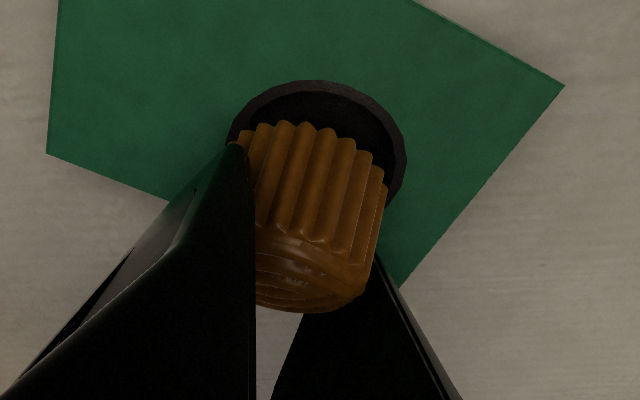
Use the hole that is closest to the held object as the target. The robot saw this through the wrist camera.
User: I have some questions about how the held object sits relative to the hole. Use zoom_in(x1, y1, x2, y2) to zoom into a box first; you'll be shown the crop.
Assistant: zoom_in(190, 0, 510, 320)
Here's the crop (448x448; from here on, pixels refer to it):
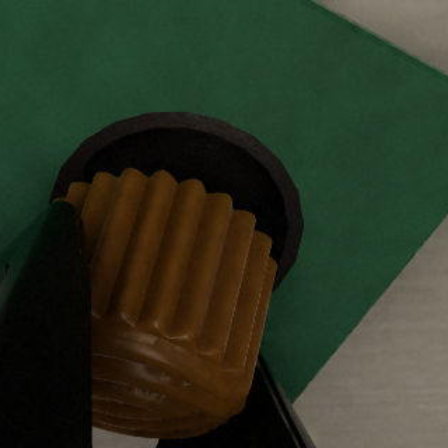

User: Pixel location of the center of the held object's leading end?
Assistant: (160, 253)

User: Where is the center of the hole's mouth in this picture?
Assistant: (175, 231)

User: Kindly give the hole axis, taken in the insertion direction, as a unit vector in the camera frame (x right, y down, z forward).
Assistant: [0.05, -0.53, 0.84]

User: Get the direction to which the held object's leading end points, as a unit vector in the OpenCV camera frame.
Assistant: [0.19, -0.75, 0.64]

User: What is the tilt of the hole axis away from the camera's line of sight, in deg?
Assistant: 27.5°

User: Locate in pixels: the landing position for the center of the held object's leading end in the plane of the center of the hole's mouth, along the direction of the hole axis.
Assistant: (163, 232)

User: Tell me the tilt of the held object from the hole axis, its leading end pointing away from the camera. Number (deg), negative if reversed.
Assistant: -18.0

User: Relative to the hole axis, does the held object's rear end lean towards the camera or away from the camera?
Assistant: Away

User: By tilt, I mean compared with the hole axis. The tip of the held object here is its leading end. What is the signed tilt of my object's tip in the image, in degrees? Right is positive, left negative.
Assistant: 5.5°

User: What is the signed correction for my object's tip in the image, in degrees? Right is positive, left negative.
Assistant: -5.5°

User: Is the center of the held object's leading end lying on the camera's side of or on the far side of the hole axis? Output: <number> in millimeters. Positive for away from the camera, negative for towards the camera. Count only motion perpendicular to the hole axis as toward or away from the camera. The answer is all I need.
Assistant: 0

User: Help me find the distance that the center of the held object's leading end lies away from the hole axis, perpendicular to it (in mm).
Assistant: 2 mm
